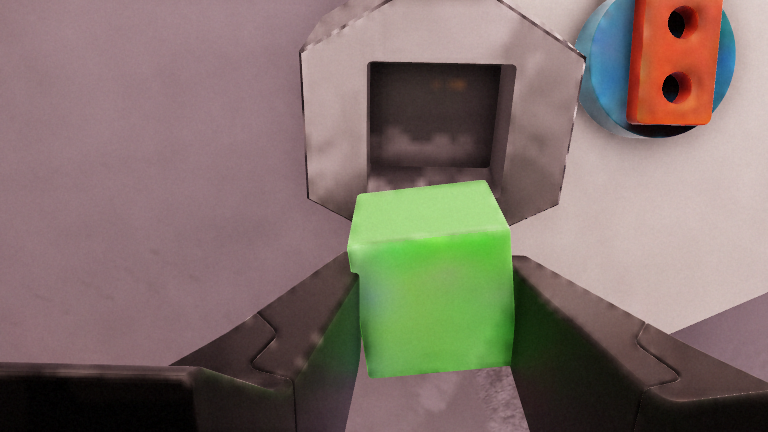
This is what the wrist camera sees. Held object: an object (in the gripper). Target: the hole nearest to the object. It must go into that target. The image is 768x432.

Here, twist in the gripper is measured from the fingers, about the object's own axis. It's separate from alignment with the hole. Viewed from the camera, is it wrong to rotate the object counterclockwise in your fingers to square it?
Yes
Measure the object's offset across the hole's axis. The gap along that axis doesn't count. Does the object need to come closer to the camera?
Yes.
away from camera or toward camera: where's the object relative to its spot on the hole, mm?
away from camera, 21.9 mm
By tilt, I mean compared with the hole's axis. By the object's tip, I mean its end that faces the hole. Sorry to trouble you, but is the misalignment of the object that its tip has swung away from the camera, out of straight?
Yes
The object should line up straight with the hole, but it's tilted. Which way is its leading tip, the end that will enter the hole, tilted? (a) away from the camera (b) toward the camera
a
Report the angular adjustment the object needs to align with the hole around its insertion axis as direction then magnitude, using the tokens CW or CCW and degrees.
CW 8.4
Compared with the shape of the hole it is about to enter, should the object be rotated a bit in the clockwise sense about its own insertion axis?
Yes
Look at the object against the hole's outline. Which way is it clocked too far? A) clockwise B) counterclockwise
B
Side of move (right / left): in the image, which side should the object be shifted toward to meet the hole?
Right
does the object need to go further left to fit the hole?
no
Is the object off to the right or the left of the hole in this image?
The left
